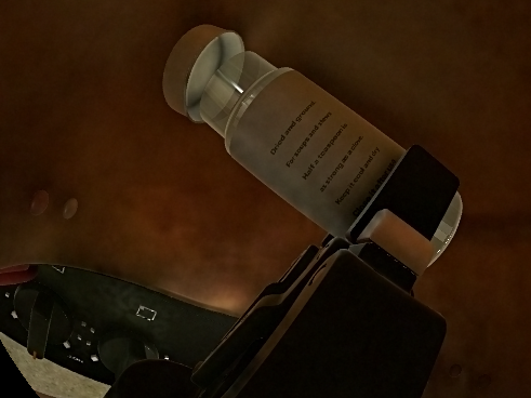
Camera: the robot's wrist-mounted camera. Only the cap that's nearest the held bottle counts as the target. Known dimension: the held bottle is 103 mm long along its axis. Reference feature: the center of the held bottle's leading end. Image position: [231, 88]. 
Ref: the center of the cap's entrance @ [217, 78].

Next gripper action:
Tilt the held bottle's rear end 12.0° up in the image and 2.1° away from the camera, pivoting on its leading end. Shift the held bottle 1 mm up in the image and 7 mm towards the camera. Then push it straight in.
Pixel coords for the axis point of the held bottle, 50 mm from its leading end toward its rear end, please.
[324, 159]
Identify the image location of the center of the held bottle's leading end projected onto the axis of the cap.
[226, 81]
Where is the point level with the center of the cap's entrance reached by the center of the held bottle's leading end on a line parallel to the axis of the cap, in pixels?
[222, 84]
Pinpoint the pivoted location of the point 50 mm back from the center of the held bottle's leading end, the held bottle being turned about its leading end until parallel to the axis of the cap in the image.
[338, 136]
